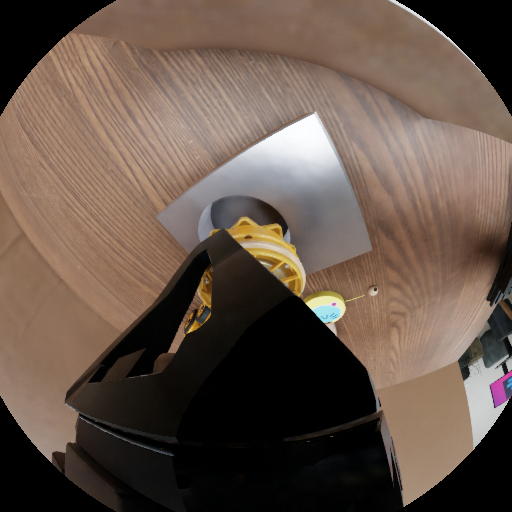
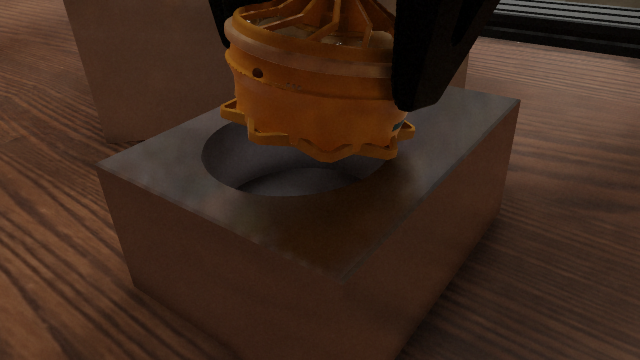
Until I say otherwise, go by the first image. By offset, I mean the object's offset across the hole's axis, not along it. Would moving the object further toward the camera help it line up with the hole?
Yes
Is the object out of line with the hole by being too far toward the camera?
No
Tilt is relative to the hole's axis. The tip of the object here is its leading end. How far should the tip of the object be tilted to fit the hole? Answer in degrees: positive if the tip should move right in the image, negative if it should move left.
+10.6°
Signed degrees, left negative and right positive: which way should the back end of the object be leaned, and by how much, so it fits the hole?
-10.6°
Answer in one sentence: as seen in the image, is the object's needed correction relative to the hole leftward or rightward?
Its needed correction is leftward.
